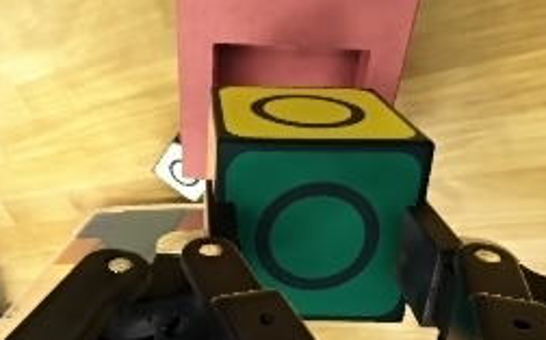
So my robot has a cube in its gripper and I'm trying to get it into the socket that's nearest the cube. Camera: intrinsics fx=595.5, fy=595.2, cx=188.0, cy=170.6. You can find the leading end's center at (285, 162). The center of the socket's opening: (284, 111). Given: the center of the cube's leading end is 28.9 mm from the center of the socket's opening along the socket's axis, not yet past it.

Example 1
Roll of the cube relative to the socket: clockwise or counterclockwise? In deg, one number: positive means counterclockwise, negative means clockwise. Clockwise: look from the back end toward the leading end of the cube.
-1
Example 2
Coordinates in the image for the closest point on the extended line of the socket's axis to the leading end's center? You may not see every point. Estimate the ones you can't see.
(283, 159)
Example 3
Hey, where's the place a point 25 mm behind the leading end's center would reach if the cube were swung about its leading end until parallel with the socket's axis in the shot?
(285, 212)
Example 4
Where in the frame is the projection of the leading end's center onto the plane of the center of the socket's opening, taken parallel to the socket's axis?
(286, 113)
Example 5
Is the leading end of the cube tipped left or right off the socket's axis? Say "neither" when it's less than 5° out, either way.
left
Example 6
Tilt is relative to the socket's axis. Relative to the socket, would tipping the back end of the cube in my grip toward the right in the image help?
No
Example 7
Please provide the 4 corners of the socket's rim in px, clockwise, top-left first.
(212, 42), (372, 50), (347, 171), (211, 161)
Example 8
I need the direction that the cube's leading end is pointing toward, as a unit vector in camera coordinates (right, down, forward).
[0.01, -0.37, 0.93]
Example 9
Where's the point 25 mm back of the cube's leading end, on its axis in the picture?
(297, 191)
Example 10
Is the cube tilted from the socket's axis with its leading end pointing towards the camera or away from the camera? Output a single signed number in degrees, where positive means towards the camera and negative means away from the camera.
-18
